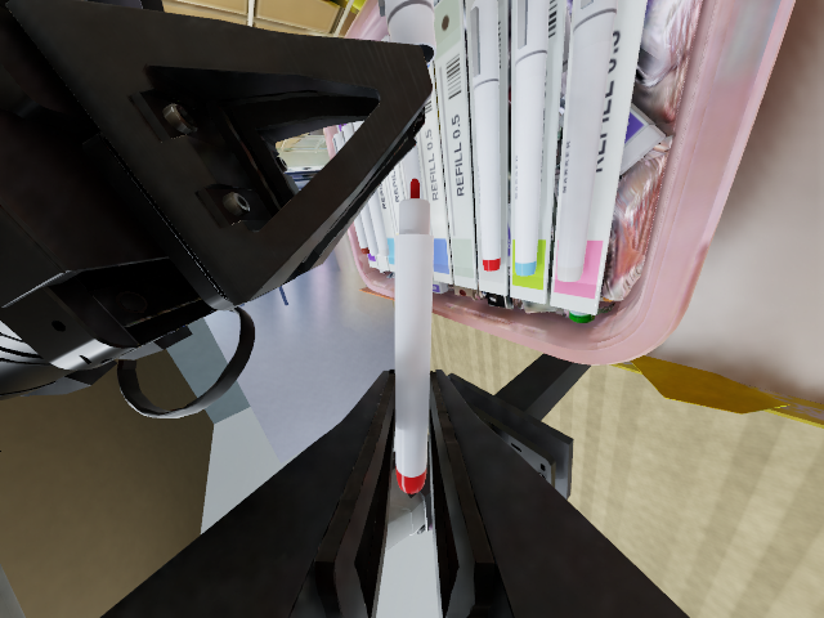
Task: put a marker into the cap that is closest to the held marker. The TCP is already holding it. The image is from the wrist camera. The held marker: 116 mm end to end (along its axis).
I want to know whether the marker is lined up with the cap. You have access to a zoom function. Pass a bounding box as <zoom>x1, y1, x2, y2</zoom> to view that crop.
<zoom>160, 0, 570, 410</zoom>
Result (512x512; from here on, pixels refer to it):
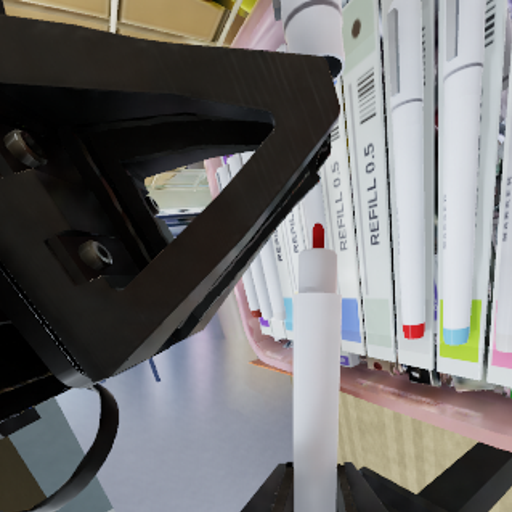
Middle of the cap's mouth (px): [319, 72]
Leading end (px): [318, 222]
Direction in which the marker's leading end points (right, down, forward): [0.01, -0.98, -0.19]
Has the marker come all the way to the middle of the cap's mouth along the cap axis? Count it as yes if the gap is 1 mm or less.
No
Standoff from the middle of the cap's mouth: 33.7 mm
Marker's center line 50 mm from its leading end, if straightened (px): [345, 399]
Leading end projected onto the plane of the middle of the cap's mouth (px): [292, 54]
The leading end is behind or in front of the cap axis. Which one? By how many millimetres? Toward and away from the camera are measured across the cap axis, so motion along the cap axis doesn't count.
In front, 8.7 mm
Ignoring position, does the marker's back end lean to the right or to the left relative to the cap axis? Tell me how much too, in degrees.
Left, 10 degrees
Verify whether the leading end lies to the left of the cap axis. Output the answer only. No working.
Yes
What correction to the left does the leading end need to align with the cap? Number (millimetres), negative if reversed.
-5.4
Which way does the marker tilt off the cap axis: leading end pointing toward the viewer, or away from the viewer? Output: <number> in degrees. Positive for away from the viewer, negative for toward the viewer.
9
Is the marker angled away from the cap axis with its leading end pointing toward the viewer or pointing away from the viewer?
Away
